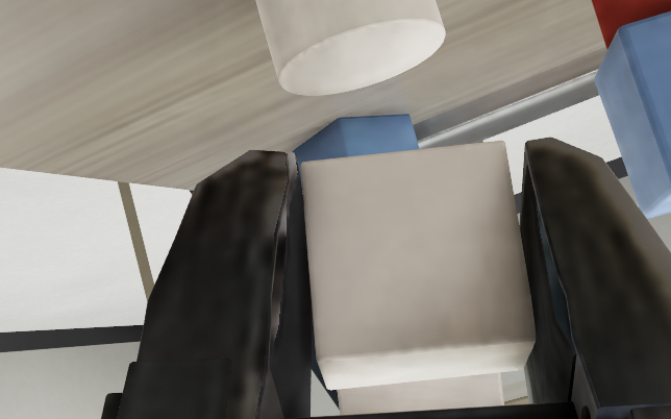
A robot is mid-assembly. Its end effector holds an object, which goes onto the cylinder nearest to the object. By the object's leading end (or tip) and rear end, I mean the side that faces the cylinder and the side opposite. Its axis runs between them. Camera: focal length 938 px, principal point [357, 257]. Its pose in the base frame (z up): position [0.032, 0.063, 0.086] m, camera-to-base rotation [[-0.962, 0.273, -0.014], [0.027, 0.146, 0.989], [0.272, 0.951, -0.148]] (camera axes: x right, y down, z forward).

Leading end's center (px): [403, 236]
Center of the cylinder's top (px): [363, 61]
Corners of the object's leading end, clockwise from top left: [299, 161], [506, 138], [476, 288], [333, 303]
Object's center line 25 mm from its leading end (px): [421, 379]
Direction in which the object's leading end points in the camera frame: [-0.09, -0.92, 0.37]
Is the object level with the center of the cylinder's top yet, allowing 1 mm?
No
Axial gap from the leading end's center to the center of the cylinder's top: 31 mm
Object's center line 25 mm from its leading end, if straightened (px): [446, 379]
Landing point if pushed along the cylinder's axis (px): [353, 65]
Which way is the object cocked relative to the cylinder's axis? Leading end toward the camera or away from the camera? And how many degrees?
Away, 14.0°
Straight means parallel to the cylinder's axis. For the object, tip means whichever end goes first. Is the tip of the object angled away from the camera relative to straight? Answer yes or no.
yes
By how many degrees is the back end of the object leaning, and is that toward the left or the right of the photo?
8.7°, toward the left.
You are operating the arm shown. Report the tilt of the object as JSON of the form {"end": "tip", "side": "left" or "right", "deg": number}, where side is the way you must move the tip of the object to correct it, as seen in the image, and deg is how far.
{"end": "tip", "side": "left", "deg": 8.7}
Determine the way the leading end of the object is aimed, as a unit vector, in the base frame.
[-0.17, 0.23, -0.96]
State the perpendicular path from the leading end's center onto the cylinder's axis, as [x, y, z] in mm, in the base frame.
[-1.7, -0.5, 0.0]
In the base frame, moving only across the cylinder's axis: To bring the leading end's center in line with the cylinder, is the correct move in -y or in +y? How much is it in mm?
0 mm
